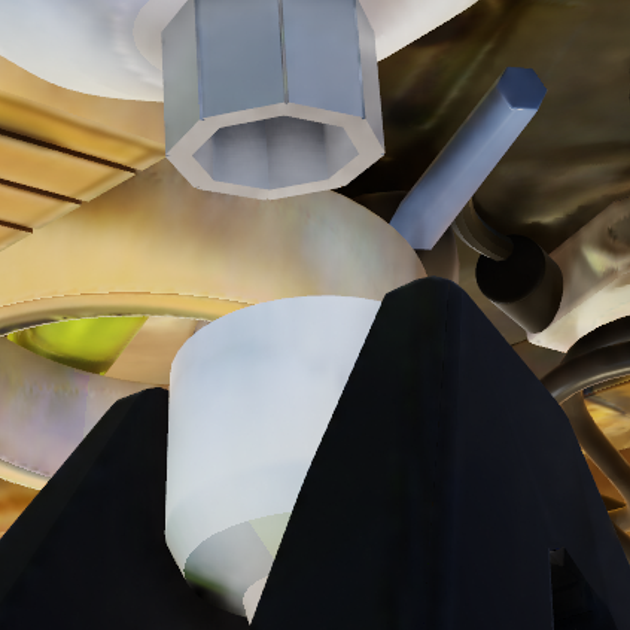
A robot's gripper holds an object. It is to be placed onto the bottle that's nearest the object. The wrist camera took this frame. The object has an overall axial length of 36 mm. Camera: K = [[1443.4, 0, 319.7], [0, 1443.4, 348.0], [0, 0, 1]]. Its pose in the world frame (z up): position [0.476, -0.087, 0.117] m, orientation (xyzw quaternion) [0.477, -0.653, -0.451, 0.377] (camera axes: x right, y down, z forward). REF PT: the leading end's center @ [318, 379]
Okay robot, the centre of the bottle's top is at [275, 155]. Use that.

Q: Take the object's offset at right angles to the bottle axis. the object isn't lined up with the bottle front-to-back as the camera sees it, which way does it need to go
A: forward, toward the camera
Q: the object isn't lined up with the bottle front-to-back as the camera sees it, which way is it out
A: back, away from the camera
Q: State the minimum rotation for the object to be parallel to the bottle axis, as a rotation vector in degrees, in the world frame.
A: [-2, -15, 0]
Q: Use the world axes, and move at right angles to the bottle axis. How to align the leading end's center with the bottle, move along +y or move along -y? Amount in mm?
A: 1.0 mm +y
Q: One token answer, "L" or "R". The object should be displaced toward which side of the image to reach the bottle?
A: L
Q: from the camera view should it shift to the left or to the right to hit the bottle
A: to the left
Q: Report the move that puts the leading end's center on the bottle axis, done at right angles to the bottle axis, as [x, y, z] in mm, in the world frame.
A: [2.6, 1.0, 0.0]
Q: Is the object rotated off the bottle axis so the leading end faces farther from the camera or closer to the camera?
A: Farther
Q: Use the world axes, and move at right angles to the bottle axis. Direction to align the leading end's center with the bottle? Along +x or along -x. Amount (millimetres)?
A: 2.6 mm +x
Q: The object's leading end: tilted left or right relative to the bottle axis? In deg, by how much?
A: 1.6° right
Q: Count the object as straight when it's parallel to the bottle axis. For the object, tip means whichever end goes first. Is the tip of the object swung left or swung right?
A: It's swung right.
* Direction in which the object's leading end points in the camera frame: [-0.03, -0.84, 0.54]
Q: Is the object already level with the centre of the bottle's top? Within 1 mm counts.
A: No
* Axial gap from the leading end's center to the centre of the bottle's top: 12.7 mm
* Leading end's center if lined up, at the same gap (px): [288, 369]
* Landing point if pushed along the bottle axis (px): [304, 170]
